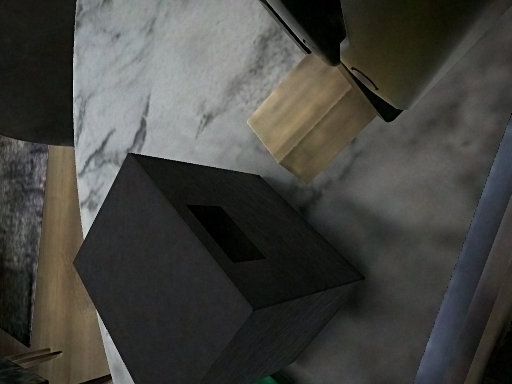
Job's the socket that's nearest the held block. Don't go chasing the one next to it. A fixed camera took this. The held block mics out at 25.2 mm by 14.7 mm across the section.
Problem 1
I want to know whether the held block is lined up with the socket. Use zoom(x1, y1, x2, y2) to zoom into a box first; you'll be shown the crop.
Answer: zoom(60, 0, 360, 300)
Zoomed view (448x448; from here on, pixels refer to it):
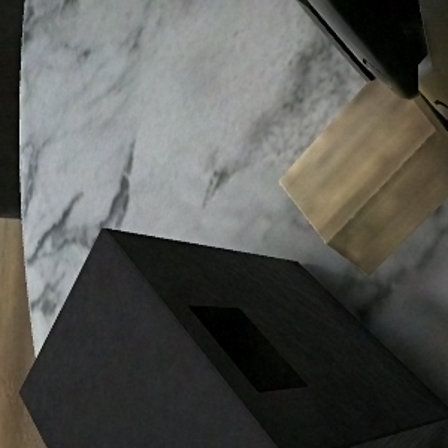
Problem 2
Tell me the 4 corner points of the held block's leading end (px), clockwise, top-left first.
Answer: (276,180), (318,214), (369,277), (325,244)
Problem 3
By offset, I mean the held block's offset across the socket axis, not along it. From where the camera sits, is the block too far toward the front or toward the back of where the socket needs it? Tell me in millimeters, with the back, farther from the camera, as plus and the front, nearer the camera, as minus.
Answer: -1.5 mm
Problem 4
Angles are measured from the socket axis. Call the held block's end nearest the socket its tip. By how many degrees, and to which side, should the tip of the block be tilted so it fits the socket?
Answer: 10° to the right
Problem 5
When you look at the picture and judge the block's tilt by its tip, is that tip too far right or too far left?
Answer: The tip is too far left.
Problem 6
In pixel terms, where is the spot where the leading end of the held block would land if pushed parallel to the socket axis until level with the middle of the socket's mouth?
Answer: (243,346)
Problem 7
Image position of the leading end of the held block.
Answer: (321,227)
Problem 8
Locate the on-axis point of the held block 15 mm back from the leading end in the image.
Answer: (373,173)
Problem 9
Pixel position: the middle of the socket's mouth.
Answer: (247,345)
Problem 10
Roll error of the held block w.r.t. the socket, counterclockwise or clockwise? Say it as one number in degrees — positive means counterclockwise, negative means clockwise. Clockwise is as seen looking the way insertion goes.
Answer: -18
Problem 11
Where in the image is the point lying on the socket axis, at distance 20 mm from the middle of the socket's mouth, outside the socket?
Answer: (293,275)
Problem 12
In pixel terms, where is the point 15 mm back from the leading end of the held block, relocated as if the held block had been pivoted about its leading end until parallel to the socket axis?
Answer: (362,165)
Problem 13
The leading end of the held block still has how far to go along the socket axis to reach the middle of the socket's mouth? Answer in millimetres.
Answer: 32.6 mm
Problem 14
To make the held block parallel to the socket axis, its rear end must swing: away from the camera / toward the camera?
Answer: toward
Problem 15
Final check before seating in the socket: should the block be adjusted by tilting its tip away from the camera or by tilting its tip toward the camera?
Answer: It should be adjusted by tilting its tip 6° away from the camera.
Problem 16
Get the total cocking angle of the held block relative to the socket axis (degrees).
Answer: 12
